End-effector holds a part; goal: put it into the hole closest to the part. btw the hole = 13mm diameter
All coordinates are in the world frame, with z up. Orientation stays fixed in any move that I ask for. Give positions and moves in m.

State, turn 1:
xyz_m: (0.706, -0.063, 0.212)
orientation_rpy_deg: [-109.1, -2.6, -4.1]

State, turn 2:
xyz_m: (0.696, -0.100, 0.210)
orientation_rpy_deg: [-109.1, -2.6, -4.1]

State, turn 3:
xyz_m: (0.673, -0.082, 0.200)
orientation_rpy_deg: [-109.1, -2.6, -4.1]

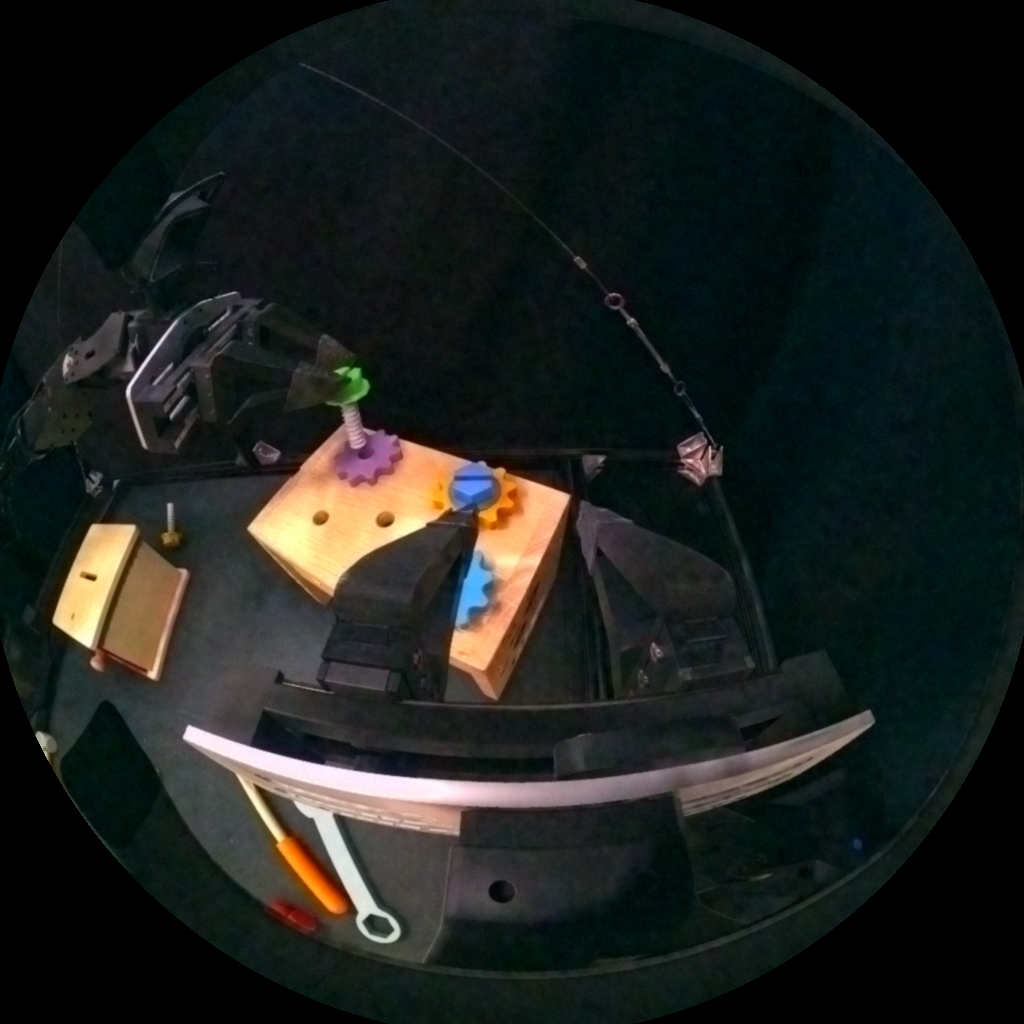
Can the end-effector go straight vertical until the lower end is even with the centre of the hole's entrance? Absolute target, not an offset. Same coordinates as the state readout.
(0.673, -0.082, 0.195)

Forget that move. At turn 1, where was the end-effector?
(0.706, -0.063, 0.212)
